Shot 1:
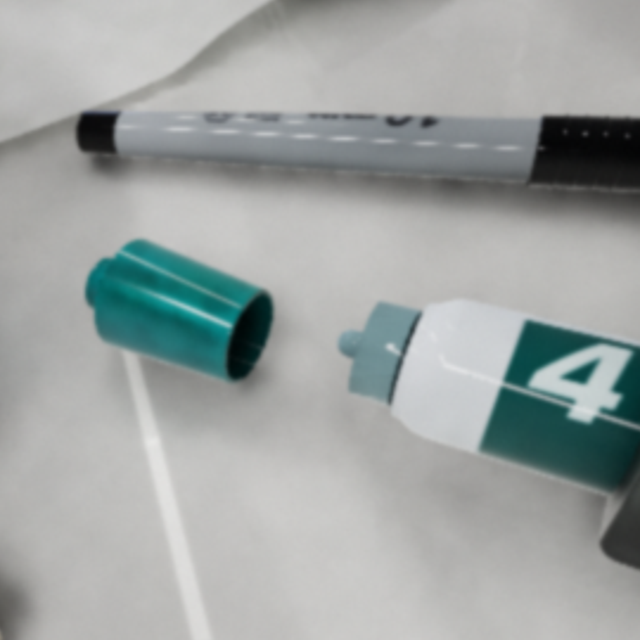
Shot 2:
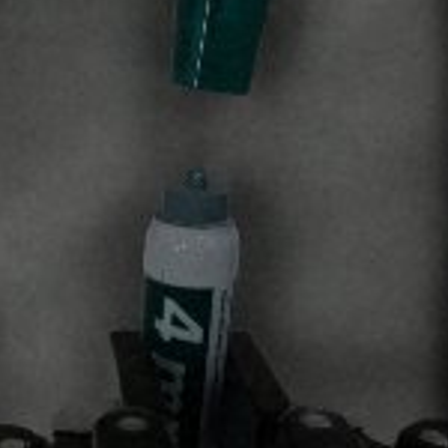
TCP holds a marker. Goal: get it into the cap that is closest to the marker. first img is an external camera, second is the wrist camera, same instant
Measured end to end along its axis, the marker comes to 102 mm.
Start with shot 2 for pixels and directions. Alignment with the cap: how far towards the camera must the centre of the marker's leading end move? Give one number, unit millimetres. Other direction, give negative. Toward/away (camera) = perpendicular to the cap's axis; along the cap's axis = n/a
-7.0
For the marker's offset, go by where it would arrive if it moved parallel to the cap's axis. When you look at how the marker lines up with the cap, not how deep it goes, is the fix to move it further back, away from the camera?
Yes
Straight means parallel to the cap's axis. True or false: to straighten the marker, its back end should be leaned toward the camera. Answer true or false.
true
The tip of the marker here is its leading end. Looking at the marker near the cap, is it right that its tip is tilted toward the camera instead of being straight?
Yes
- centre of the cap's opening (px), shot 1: (249, 337)
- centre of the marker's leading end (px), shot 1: (337, 340)
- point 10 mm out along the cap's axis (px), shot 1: (312, 360)
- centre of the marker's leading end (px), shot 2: (197, 167)
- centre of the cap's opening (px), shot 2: (209, 87)
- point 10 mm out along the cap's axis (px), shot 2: (201, 140)
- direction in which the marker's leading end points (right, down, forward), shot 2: [0.02, -0.91, -0.42]
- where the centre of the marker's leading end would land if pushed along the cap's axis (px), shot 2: (209, 90)
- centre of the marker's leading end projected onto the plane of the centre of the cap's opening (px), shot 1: (244, 307)
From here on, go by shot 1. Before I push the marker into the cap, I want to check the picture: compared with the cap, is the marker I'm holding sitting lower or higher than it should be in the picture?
higher
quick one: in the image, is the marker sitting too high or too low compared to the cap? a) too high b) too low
a
